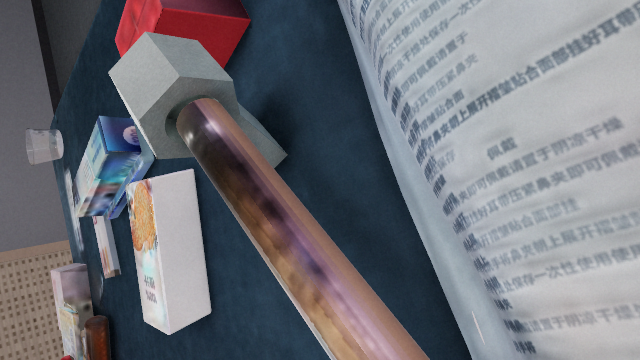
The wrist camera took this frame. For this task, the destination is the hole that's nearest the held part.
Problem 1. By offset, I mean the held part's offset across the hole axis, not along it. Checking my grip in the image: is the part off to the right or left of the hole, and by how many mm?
Right, 3 mm
